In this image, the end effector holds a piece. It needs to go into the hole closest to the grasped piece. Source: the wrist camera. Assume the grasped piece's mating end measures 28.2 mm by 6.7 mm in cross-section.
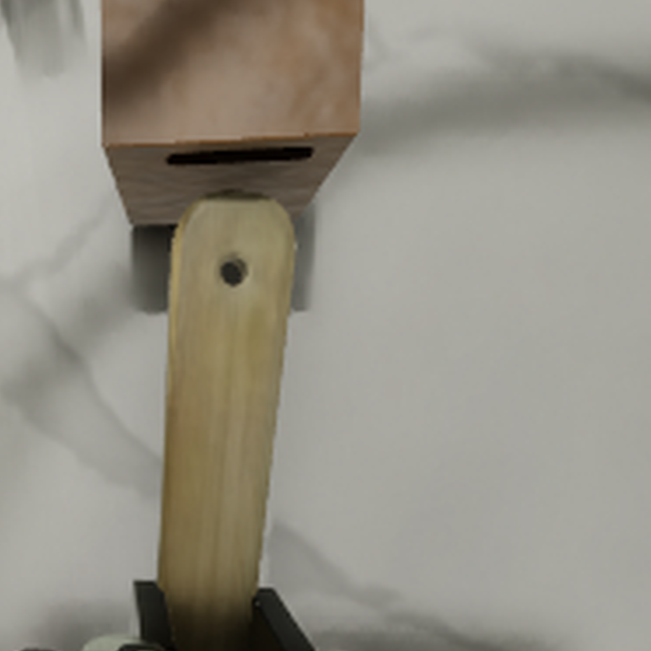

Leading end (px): (238, 192)
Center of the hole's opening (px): (238, 156)
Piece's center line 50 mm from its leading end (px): (218, 412)
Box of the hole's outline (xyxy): [166, 147, 314, 165]
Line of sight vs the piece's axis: 75°
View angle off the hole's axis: 73°
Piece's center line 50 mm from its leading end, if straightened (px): (233, 413)
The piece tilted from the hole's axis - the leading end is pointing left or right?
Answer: Right
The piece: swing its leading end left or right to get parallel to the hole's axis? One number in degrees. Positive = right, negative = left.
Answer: -4
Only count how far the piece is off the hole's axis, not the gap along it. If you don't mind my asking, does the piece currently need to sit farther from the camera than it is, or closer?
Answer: closer
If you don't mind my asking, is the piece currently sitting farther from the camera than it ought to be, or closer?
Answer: farther
